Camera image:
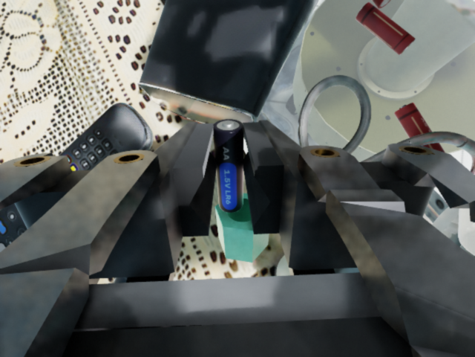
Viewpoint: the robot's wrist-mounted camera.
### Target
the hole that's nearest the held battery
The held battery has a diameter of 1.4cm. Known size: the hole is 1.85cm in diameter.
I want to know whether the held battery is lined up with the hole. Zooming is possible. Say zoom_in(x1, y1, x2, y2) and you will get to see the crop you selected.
zoom_in(180, 130, 310, 260)
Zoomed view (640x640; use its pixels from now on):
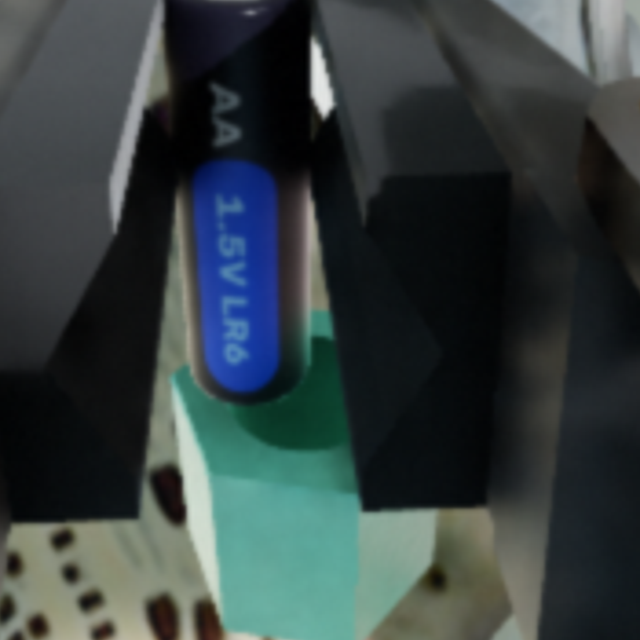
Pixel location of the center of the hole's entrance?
(305, 390)
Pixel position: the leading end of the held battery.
(249, 365)
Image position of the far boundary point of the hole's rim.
(302, 335)
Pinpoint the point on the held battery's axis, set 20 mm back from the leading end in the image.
(244, 229)
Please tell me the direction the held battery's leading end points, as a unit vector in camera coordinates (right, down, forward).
[0.01, 0.79, 0.61]
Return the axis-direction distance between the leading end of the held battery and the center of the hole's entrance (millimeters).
2.7 mm
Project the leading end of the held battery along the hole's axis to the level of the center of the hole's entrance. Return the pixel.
(250, 381)
